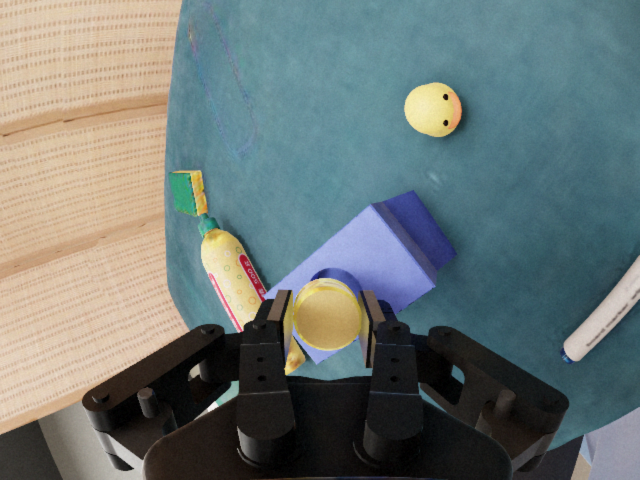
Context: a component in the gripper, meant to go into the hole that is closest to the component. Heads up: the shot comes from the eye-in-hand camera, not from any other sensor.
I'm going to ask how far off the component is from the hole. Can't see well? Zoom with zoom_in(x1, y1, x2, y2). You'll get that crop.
zoom_in(270, 220, 400, 350)
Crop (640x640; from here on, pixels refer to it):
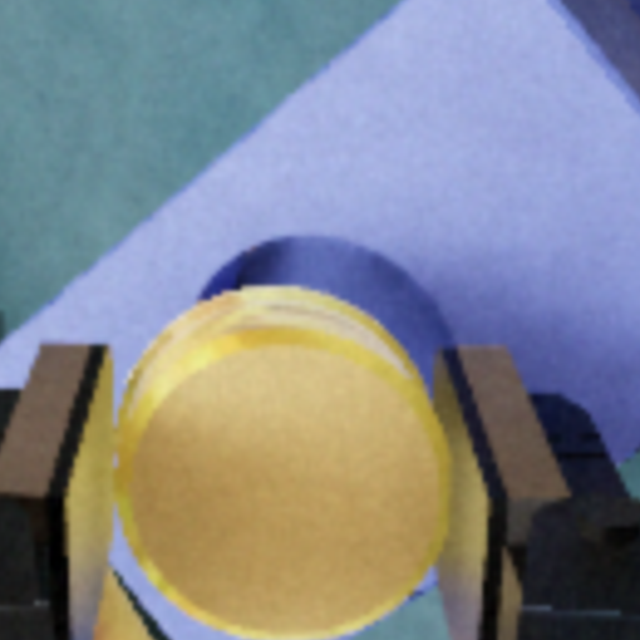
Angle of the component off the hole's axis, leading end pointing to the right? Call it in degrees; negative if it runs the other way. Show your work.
Leading end at (274, 439)
20 mm back along its center line: (279, 485)
If it were straight, that would be at (200, 510)
The difference has a component of 72.9 px to the right
At about 10.08 px/mm, that's 72.9 / 10.08 = 7.2 mm
Its rear end leans asin(7.2 / 20) = 21° that way, so its leading end points to the left
Final answer: -21
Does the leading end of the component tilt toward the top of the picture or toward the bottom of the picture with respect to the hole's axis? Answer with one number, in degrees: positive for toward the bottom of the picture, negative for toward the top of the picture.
9
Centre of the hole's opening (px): (318, 376)
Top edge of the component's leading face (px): (275, 282)
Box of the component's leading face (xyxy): [117, 285, 432, 585]
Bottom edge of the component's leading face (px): (274, 588)
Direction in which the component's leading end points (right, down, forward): [0.00, -0.01, 1.00]
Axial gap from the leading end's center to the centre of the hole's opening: 21.4 mm
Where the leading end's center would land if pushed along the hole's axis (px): (338, 376)
